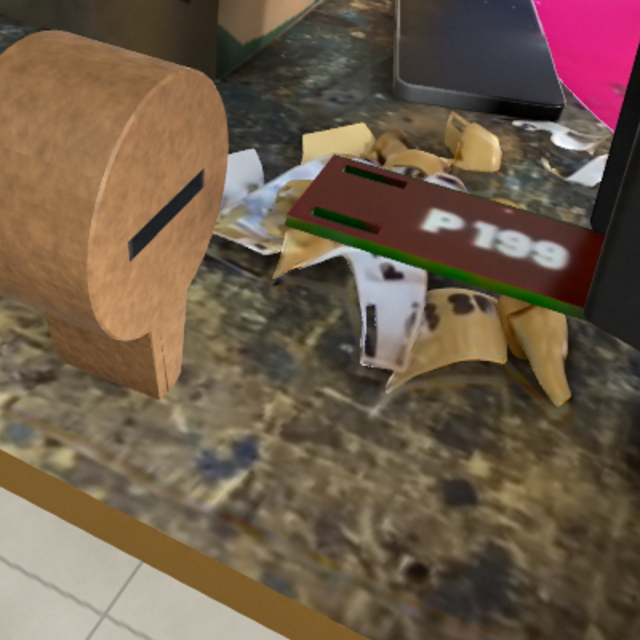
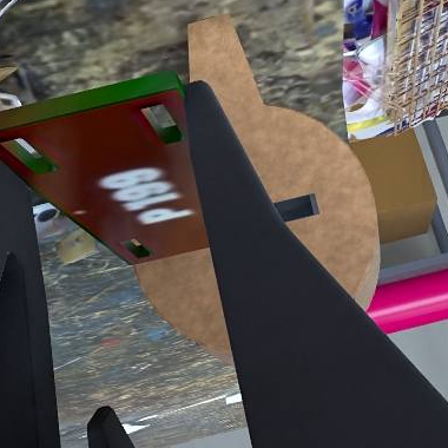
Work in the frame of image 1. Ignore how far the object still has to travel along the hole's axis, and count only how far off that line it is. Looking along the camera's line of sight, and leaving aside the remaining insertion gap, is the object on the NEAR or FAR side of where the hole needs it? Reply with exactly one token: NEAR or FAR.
FAR
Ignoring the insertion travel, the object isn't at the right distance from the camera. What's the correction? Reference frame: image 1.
Bring it closer to the camera.
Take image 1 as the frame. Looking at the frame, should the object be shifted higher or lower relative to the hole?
Lower
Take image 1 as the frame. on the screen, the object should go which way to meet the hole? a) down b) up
a
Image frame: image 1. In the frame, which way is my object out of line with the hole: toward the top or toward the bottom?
top
